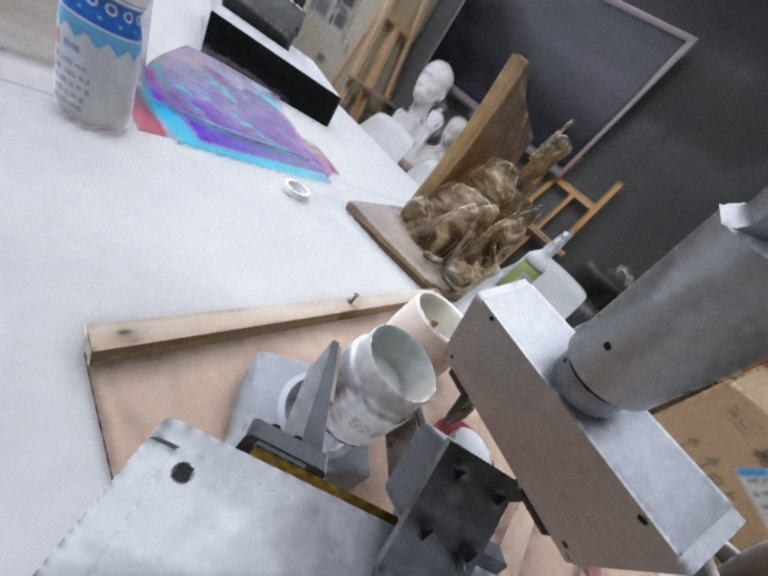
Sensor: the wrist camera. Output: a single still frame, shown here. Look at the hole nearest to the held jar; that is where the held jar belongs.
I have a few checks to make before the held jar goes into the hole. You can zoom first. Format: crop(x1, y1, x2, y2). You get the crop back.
crop(200, 306, 470, 576)
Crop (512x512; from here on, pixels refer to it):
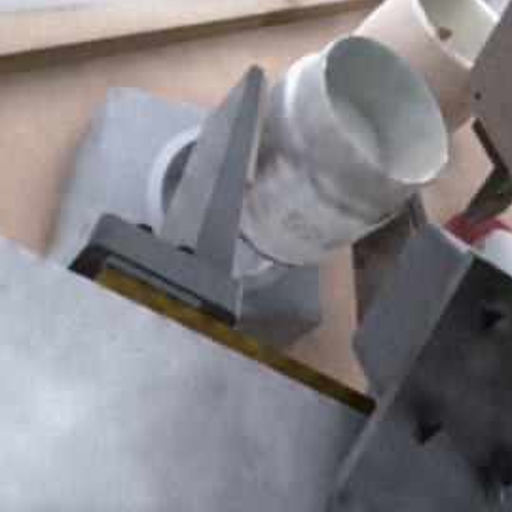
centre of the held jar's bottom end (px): x=283, y=183
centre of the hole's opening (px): x=230, y=200
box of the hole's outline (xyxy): [161, 135, 292, 276]
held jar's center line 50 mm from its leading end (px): x=387, y=104
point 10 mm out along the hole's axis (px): x=243, y=187
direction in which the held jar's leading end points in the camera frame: [-0.62, 0.61, 0.49]
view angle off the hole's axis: 37 degrees
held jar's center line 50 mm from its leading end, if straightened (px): x=377, y=95
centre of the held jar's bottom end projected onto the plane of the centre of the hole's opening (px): x=226, y=236

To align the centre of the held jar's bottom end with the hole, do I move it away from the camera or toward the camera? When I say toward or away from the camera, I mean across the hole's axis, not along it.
away

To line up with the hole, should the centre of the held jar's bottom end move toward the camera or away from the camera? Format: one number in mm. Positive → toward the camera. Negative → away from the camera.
-11

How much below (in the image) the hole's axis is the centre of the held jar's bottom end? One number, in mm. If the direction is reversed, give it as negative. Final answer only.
8

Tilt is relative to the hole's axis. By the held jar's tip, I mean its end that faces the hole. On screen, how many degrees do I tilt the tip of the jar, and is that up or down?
4°, down

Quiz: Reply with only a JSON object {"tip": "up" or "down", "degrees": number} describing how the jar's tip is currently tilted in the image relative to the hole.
{"tip": "up", "degrees": 4}
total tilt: 4 degrees
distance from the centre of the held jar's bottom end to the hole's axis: 14 mm
